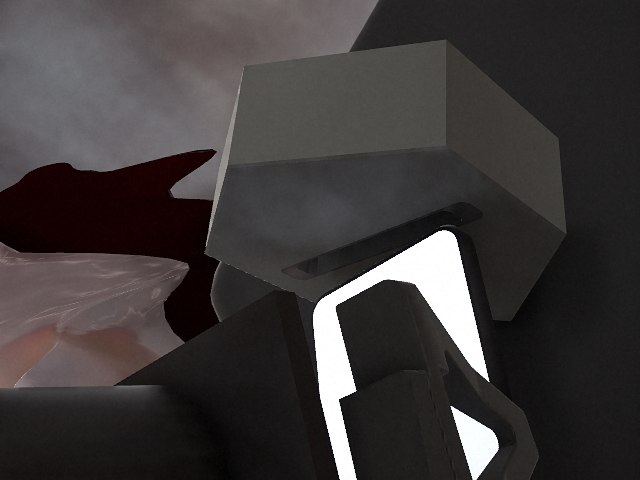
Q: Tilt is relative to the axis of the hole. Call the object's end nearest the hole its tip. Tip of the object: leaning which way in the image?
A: Left
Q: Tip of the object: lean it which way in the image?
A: Right
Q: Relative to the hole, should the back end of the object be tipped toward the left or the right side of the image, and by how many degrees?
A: Toward the left side, 10 degrees
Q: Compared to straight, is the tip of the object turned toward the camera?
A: No
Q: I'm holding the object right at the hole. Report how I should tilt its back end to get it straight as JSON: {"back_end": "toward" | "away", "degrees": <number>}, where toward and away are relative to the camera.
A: {"back_end": "away", "degrees": 6}
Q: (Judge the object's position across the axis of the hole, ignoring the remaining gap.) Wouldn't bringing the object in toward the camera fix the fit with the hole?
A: No
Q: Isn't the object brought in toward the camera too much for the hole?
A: Yes
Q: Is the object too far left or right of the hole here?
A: right
